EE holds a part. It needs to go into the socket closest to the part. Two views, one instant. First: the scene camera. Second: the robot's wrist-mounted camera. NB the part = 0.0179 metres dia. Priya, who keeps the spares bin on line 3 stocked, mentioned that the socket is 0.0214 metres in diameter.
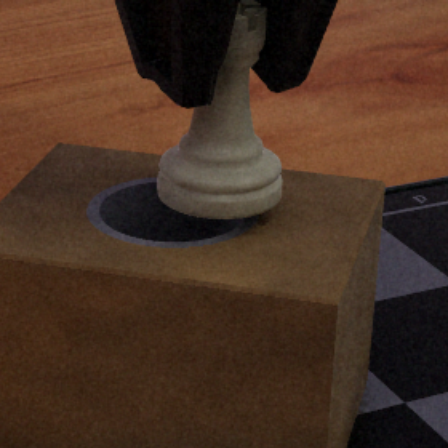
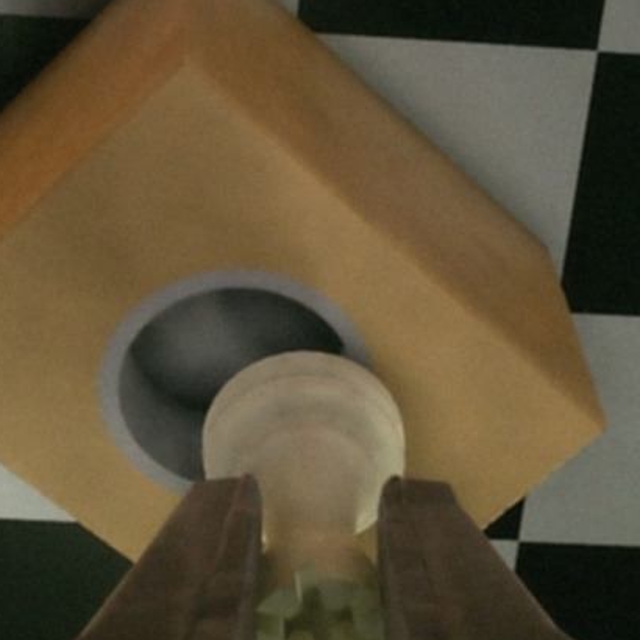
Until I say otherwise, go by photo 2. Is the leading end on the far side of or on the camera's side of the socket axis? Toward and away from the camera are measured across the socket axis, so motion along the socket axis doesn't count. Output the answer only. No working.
Far side
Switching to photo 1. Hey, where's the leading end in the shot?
[219, 194]
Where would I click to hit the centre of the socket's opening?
[172, 210]
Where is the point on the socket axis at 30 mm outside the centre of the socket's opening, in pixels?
[174, 4]
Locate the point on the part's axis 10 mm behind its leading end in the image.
[221, 129]
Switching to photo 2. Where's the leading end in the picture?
[302, 435]
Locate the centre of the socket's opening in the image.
[236, 390]
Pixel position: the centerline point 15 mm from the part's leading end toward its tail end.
[310, 537]
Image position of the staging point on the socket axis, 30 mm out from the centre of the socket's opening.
[238, 606]
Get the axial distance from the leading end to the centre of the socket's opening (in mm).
2.5 mm
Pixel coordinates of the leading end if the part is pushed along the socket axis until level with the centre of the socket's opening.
[301, 419]
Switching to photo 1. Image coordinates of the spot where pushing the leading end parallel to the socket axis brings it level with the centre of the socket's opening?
[219, 210]
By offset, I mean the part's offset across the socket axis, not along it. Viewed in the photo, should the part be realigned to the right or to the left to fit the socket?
Left
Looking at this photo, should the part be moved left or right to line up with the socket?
It should be moved left.
